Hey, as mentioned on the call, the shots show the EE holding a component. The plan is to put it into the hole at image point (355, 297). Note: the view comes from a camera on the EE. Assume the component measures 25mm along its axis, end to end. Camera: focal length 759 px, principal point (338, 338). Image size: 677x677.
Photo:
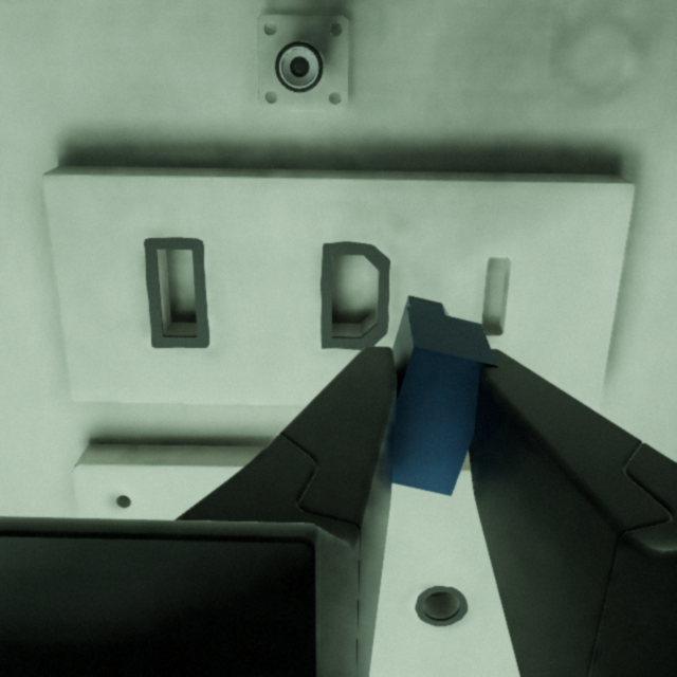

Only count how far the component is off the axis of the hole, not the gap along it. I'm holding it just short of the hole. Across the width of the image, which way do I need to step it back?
To the left.
